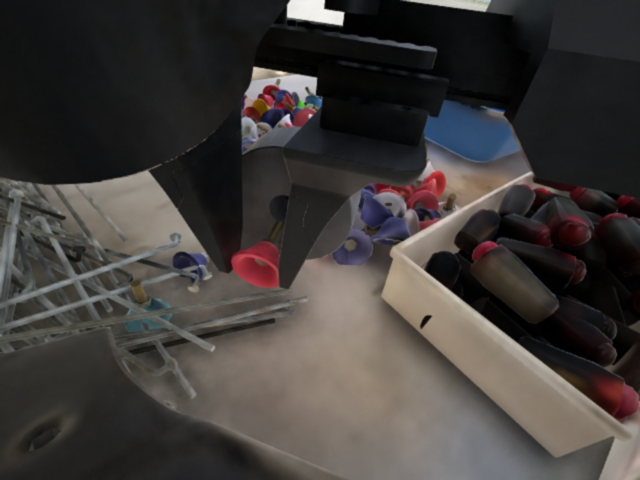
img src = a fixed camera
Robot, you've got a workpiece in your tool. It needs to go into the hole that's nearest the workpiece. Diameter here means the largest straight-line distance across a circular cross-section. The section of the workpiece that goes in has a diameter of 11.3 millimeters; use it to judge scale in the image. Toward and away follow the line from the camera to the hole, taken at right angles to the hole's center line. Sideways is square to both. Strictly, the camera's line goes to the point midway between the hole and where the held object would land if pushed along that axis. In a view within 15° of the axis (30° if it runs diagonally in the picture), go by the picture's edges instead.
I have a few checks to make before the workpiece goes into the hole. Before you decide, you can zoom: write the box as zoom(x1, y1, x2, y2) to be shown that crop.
zoom(240, 160, 360, 280)
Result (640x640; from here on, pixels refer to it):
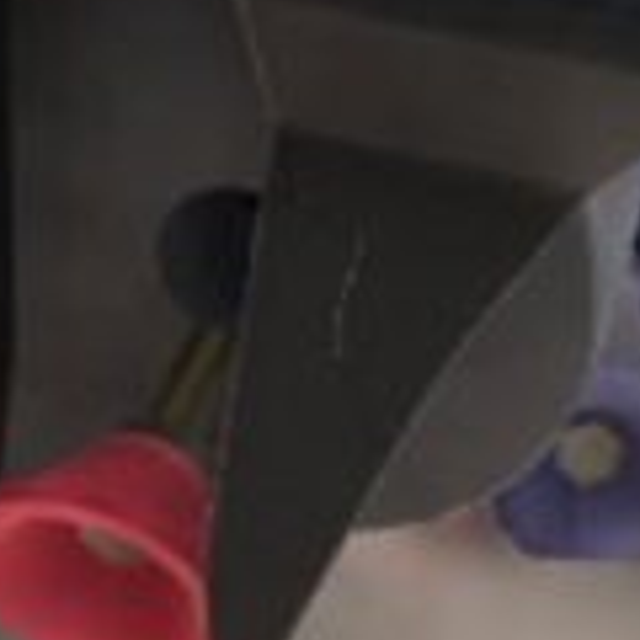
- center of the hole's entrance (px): (247, 271)
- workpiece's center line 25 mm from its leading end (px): (105, 563)
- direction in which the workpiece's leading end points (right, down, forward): [0.25, -0.72, 0.65]
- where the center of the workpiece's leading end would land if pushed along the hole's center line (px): (231, 309)
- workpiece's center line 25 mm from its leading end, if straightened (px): (95, 535)
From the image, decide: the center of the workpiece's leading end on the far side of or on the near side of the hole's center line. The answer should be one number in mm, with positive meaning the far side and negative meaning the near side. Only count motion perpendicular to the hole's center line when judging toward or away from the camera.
4.8
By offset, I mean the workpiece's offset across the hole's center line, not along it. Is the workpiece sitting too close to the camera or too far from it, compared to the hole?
Too far
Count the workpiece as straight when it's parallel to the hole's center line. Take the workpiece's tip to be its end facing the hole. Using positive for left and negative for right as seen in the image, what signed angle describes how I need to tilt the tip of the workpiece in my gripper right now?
-4.2°
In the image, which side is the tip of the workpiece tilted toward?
Left
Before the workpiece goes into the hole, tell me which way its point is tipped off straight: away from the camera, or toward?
Toward
